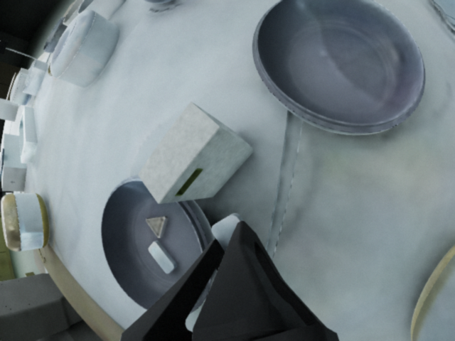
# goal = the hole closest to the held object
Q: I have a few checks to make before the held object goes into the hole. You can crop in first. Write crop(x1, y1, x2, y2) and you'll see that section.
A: crop(140, 130, 260, 250)
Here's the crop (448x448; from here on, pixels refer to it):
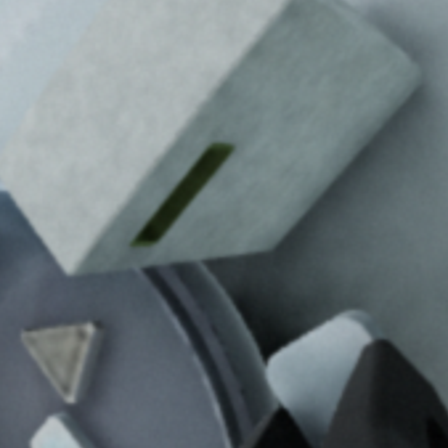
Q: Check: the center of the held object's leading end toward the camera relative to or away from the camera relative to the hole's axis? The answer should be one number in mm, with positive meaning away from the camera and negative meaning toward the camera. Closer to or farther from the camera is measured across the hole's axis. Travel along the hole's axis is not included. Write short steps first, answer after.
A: Leading end at (309, 333), hole at (182, 196)
Gap along the axis ≈ 29.9 mm
Pushed straight in, it lands at (191, 202)
Its miss has a component of 10.7 px away from the camera
Scale that way ≈ 2.29 px/mm
Offset = 10.7 / 2.29 = 4.7 mm
Final answer: 4.7
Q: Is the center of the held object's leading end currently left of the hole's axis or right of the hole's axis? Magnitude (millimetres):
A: right, 0.6 mm
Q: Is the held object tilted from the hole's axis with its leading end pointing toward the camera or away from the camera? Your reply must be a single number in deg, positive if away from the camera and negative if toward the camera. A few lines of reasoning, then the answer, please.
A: If it were straight, the held object would be seen about 81° from end-on
It's seen about 92° from end-on
Its tail end leans 92 - 81 = 11° away from the camera, so its leading end points toward the camera
Final answer: -11
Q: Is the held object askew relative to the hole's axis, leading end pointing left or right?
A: right
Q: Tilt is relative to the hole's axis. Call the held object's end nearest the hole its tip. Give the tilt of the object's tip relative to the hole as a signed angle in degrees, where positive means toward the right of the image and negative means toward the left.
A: +11°
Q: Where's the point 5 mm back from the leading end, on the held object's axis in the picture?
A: (325, 359)
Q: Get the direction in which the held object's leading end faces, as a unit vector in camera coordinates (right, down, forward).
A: [-0.53, -0.83, 0.16]
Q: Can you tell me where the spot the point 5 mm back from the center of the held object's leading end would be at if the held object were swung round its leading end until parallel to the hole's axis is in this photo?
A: (330, 356)
